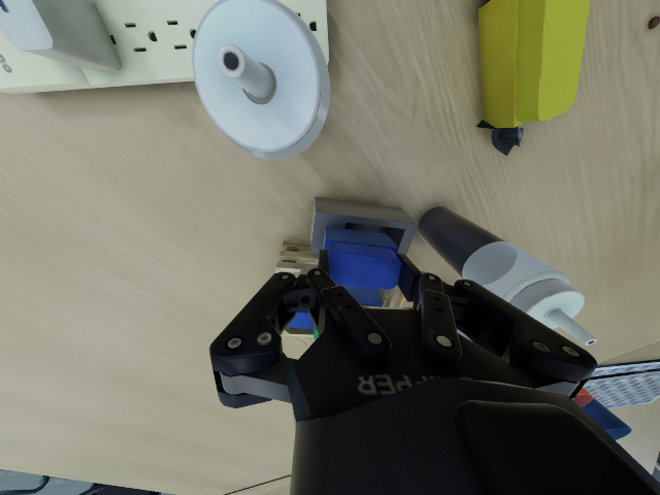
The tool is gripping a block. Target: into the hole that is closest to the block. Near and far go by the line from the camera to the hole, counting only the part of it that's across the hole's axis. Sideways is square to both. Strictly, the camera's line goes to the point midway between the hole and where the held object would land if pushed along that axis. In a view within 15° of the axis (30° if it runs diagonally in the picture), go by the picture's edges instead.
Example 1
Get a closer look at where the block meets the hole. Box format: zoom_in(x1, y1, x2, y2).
zoom_in(300, 150, 480, 330)
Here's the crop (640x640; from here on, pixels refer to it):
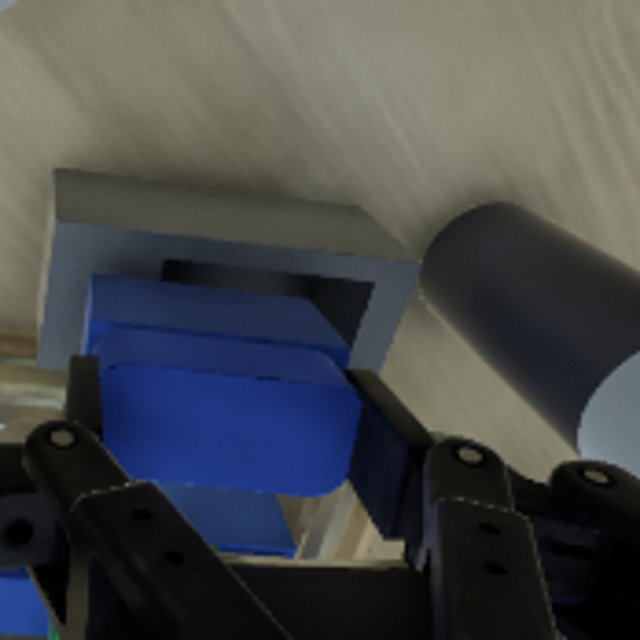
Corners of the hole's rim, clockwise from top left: (164, 258), (376, 282), (342, 373), (144, 354)

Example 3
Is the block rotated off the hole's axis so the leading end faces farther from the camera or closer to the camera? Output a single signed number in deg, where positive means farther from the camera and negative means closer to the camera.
9

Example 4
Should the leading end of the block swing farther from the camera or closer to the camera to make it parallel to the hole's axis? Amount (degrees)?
Closer, 9 deg
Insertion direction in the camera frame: [-0.07, -0.50, 0.86]
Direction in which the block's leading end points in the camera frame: [-0.01, -0.38, 0.93]
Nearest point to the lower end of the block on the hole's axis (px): (263, 328)
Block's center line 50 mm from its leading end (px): (218, 415)
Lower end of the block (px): (191, 336)
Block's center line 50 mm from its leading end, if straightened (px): (229, 441)
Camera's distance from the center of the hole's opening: 22.1 cm
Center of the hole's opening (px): (258, 319)

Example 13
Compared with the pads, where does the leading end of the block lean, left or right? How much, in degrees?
0 deg
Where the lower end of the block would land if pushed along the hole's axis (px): (188, 326)

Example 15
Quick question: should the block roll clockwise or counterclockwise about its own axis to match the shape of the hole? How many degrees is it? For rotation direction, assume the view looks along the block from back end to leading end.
Clockwise, 1 deg

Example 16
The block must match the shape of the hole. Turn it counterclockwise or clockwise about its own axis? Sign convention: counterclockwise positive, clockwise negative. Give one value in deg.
-1
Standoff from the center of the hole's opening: 6.1 mm
